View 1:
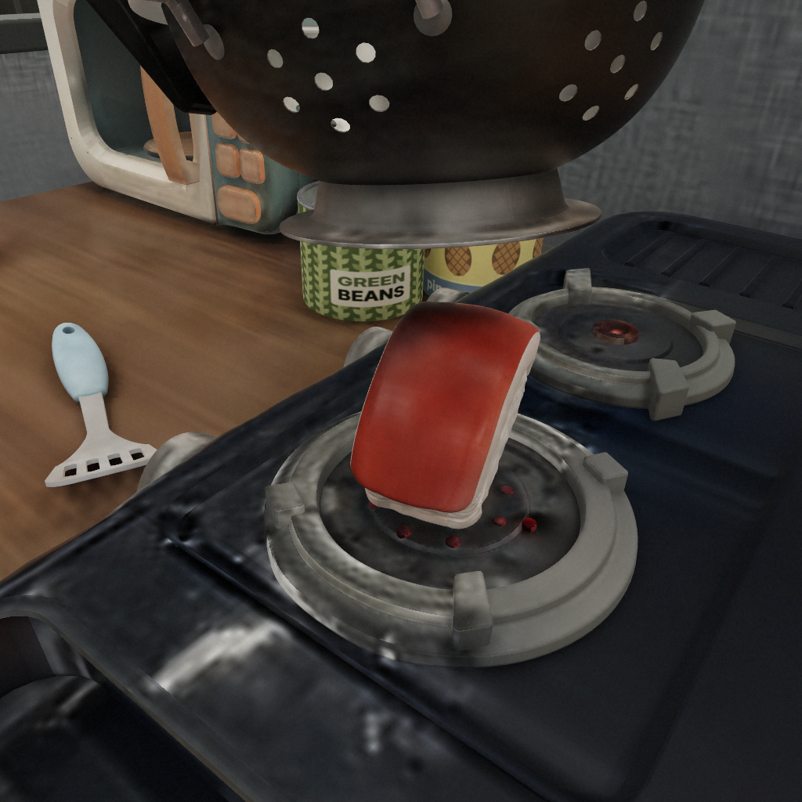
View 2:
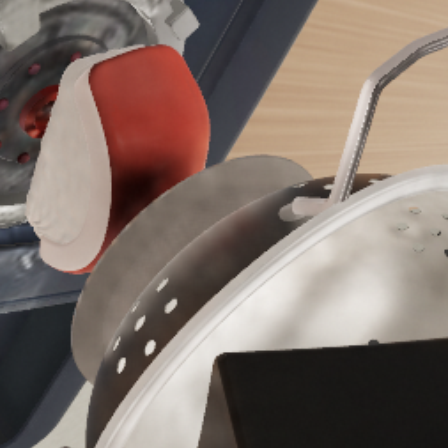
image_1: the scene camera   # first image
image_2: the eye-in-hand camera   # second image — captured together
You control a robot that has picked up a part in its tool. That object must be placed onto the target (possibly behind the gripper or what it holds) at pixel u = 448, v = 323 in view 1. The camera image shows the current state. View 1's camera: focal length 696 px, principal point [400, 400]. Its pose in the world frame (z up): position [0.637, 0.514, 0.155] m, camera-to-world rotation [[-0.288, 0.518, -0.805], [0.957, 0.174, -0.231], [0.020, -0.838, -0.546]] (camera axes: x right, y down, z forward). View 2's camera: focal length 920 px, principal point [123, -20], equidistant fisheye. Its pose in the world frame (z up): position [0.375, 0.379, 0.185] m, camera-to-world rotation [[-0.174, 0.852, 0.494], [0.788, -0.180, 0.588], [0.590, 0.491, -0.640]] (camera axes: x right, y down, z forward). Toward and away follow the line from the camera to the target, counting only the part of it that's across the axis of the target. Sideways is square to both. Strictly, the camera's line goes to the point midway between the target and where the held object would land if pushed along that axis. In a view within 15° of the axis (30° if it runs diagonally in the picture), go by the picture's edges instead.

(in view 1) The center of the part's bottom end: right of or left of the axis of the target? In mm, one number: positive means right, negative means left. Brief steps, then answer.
Leading end at [438, 219], target at [448, 323]
Gap along the axis ≈ 20.8 mm
Pushed straight on, it lands at [433, 317]
Its miss has a component of 15.8 px left
Scale that way ≈ 4.84 px/mm
Offset = 15.8 / 4.84 = 3.3 mm
Answer: -3.3
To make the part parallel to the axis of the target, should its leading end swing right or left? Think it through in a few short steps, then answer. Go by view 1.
Leading end at [438, 219]
30 mm back along its center line: [432, 45]
If it were straight, that would be at [447, 45]
The difference has a component of 15.4 px left
At about 5.82 px/mm, that's 15.4 / 5.82 = 2.6 mm
Its tail end leans asin(2.6 / 30) = 5° that way, so its leading end points right
Answer: Left
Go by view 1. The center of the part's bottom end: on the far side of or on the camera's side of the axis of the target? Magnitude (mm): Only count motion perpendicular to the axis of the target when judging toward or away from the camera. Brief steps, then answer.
View 1: leading end at [438, 219], target at [448, 323]
View 2: leading end at [203, 282], target at [152, 216]
Let g be the gap along the axis, d the offset away from view 1's camera, and s the offset to the right in view 1
s ≈ -3.3 mm
In view 1 it looks 19.6 mm out along the axis: 0.89 g + 0.45 d + 0.01 s = 19.6
In view 2 it looks 16.6 mm out along the axis: 0.88 g - 0.43 d + 0.21 s = 16.6
Solving: g = 20.8 mm, d = 2.4 mm
Answer: 2.4 mm to the far side
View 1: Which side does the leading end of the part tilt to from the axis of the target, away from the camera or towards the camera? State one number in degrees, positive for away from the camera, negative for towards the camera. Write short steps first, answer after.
If it were straight, the part would be seen about 72° from end-on
It's seen about 82° from end-on
Its tail end leans 82 - 72 = 10° away from the camera, so its leading end points towards the camera
Answer: -10
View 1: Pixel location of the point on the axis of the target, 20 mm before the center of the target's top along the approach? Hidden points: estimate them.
[454, 228]
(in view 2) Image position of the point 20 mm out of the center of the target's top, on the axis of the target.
[212, 278]
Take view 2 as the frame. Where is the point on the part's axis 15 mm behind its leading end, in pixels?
[248, 328]
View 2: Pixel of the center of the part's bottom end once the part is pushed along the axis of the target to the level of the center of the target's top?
[140, 217]
